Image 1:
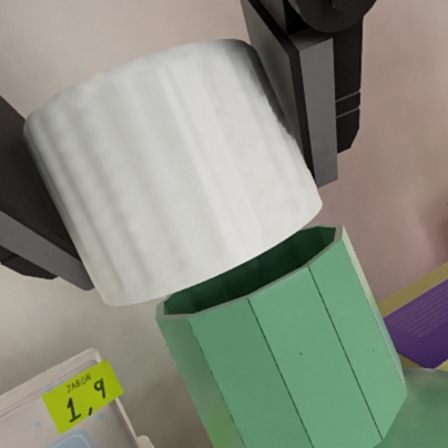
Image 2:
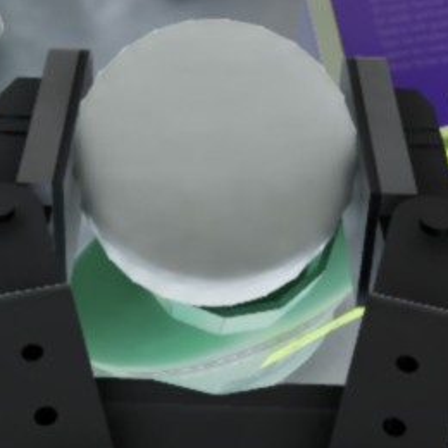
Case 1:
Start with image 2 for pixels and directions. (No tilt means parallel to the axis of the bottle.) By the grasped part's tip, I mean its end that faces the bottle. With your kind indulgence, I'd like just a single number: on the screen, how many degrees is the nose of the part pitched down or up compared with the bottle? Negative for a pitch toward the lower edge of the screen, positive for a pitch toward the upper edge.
+4°
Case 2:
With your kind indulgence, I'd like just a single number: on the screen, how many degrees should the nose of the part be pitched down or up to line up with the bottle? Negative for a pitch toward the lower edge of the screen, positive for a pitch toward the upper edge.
-4°
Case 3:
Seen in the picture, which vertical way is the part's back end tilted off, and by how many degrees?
Down, 4°
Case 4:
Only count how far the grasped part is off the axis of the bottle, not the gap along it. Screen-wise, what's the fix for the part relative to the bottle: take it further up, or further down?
Take it further down on the screen.
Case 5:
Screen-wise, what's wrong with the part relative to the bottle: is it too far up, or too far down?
It's too far up on the screen.
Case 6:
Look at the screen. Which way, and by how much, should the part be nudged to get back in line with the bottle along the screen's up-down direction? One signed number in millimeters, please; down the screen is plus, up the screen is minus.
+3.3 mm
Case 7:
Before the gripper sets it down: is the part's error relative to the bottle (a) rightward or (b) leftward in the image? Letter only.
b
